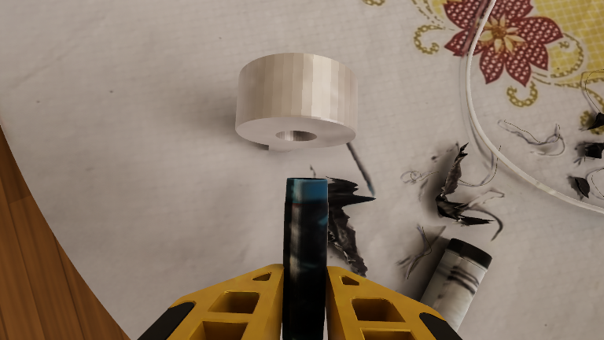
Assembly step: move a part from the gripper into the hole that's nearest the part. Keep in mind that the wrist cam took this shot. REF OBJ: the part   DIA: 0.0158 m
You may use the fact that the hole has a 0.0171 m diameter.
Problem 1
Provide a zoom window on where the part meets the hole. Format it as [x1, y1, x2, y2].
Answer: [140, 30, 450, 340]
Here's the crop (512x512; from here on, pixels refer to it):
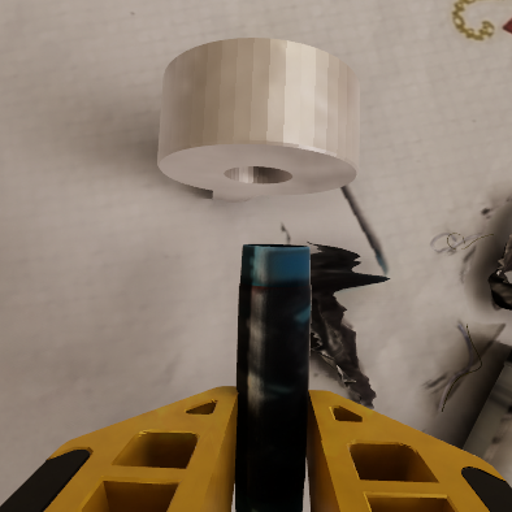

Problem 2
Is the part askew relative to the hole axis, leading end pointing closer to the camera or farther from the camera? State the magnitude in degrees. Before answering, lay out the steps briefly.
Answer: If it were straight, the part would be seen about 85° from end-on
It's seen about 93° from end-on
Its rear end leans 93 - 85 = 8° farther from the camera, so its leading end points closer to the camera
Answer: 8° closer

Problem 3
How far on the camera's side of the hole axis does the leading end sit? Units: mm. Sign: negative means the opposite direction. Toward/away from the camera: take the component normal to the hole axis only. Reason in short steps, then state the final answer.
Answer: Leading end at (276, 245), hole at (258, 175)
Gap along the axis ≈ 18.0 mm
Pushed straight in, it lands at (279, 164)
Its miss has a component of 11.7 px closer to the camera
Scale that way ≈ 1.12 px/mm
Offset = 11.7 / 1.12 = 10.4 mm
Answer: +10.4

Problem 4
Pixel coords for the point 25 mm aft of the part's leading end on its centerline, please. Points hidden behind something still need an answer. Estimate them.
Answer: (273, 359)

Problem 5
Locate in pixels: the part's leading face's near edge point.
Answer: (277, 247)

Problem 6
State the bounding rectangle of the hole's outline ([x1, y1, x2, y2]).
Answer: [224, 166, 292, 183]

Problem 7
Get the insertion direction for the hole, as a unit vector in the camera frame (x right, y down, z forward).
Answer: [0.04, -0.99, 0.11]

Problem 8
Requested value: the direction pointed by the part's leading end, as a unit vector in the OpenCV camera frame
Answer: [0.03, -1.00, -0.01]
